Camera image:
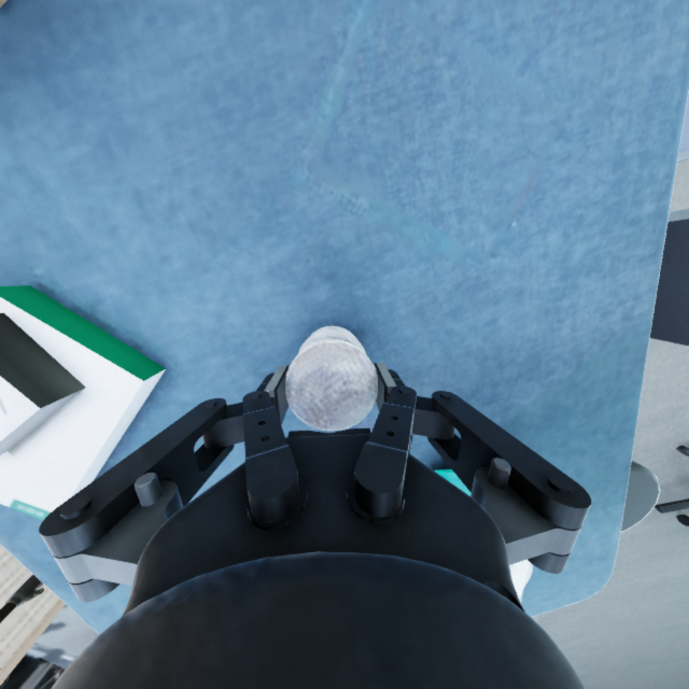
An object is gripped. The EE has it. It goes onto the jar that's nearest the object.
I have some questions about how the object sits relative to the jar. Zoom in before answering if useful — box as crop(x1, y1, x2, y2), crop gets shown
crop(250, 280, 400, 430)
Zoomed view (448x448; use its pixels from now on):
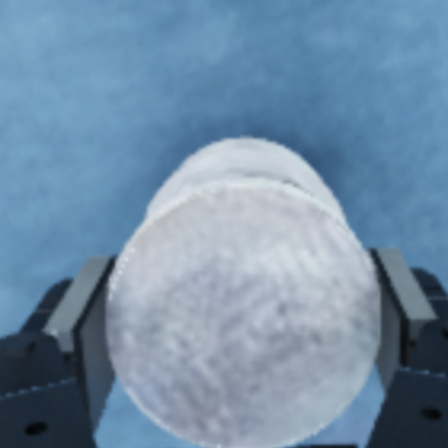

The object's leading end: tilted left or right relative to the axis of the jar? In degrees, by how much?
right, 1°

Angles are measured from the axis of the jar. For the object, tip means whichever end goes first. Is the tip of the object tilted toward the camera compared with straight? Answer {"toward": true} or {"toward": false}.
{"toward": false}

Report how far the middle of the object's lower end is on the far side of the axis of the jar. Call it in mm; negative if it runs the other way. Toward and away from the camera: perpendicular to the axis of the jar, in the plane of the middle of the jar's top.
0

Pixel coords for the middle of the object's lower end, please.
(245, 305)

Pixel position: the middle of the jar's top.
(245, 264)

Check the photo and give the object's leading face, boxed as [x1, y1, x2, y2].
[114, 176, 373, 426]

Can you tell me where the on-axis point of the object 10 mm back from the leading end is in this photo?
(244, 321)

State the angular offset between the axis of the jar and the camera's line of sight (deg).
23°

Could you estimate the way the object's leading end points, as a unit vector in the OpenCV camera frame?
[-0.04, -0.17, 0.98]

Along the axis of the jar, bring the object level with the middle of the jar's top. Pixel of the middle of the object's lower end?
(245, 265)

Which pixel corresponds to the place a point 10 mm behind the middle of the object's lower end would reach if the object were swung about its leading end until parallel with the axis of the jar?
(244, 328)
